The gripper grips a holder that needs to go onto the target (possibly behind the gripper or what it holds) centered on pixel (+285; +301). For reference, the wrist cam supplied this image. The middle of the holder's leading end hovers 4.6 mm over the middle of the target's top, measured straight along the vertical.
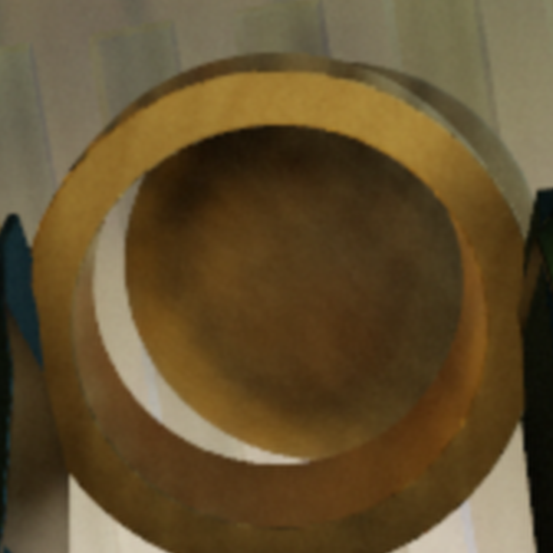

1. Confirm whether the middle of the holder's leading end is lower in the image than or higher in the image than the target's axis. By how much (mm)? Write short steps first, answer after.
Leading end at x=278, y=285, target at x=285, y=301
Gap along the axis ≈ 4.6 mm
Pushed straight on, it lands at x=289, y=274
Its miss has a component of 27.1 px up in the image
Scale that way ≈ 10.88 px/mm
Offset = 27.1 / 10.88 = 2.5 mm
Answer: higher, 2.5 mm
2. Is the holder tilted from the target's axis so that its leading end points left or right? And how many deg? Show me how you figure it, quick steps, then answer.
Leading end at x=278, y=285
10 mm back along its center line: x=279, y=313
If it were straight, that would be at x=251, y=312
The difference has a component of 27.1 px right
At about 11.98 px/mm, that's 27.1 / 11.98 = 2.3 mm
Its back end leans asin(2.3 / 10) = 13° that way, so its leading end points left
Answer: left, 13°
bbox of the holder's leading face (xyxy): [44, 51, 513, 510]
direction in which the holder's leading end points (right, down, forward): [0.00, -0.14, 0.99]
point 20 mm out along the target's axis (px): x=230, y=358
